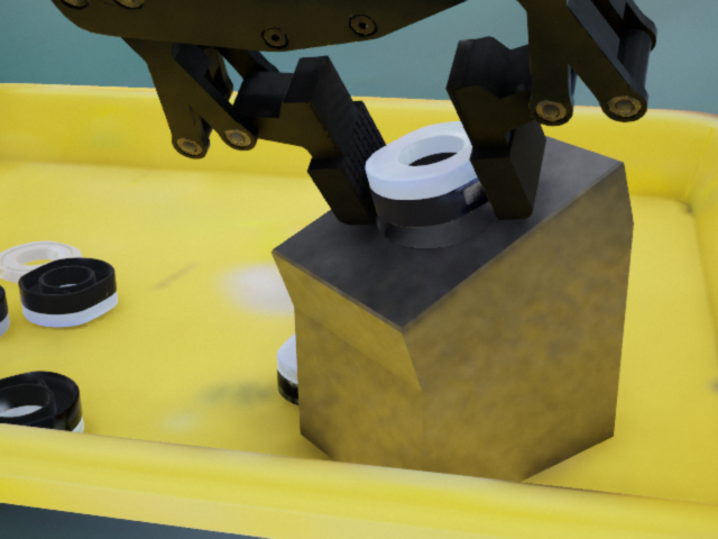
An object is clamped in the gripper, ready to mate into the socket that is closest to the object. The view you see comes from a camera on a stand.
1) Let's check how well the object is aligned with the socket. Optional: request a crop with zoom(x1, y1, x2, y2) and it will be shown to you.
zoom(310, 10, 620, 320)
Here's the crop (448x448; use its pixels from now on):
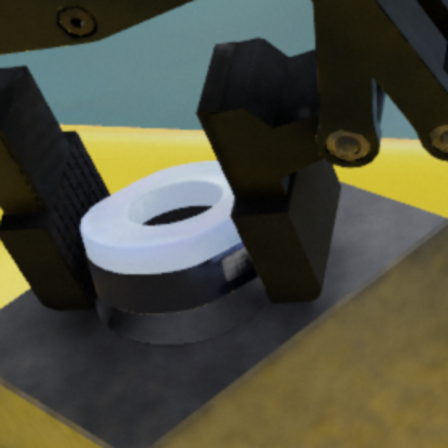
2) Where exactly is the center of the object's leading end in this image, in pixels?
(190, 266)
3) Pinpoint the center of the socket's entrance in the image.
(198, 277)
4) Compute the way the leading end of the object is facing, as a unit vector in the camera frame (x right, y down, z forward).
[0.26, 0.85, 0.47]
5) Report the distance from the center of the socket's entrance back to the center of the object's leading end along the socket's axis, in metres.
0.0035 m
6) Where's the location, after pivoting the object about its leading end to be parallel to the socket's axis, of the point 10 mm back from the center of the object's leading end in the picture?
(172, 207)
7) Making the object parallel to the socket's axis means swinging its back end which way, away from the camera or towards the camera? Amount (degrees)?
Towards, 8°
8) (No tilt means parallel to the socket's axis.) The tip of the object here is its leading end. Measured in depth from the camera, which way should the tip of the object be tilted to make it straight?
Away from the camera
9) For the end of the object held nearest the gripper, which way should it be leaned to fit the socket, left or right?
left
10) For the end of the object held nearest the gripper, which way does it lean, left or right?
right
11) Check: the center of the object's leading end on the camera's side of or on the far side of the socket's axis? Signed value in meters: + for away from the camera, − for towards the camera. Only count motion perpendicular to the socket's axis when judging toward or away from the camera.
-0.0020
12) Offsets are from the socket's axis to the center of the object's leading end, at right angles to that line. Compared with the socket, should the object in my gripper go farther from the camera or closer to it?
It should go farther from the camera.
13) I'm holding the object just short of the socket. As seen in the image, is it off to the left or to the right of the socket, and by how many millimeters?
To the left, 0.7 mm
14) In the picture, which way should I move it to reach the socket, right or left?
right
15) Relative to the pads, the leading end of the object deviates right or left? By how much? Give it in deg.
0°
